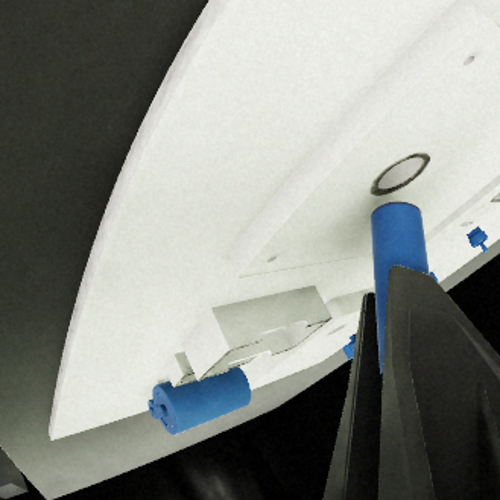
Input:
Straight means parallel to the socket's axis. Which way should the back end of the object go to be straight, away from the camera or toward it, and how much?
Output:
Away from the camera, 20 degrees.

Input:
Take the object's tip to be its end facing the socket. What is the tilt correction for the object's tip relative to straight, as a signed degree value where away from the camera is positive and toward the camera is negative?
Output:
-20°

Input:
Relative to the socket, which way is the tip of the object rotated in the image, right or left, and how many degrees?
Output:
Right, 21 degrees

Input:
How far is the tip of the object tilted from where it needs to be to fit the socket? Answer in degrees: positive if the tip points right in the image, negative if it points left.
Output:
+21°

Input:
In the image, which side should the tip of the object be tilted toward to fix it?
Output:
Left

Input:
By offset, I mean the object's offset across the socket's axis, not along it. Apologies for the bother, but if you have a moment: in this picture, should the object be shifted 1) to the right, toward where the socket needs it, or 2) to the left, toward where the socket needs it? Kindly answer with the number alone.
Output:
1

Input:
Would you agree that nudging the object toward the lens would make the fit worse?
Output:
Yes

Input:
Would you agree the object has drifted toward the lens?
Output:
Yes
